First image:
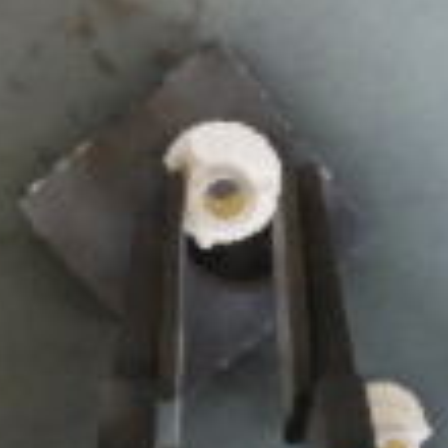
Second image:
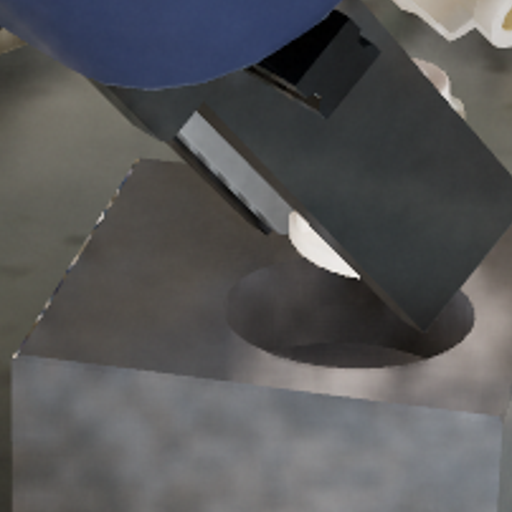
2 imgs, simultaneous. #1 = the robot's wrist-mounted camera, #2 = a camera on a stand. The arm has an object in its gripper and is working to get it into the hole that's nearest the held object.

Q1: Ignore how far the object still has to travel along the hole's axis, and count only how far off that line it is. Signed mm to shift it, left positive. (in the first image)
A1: -4 mm
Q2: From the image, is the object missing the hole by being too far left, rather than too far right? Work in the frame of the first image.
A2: Yes
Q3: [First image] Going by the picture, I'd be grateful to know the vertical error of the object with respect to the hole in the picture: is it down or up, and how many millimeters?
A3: Up, 10 mm
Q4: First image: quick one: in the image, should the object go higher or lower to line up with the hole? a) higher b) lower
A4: b
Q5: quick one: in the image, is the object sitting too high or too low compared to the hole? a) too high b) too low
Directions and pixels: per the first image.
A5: a
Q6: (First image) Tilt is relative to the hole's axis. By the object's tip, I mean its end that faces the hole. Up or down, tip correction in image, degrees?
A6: Down 5°
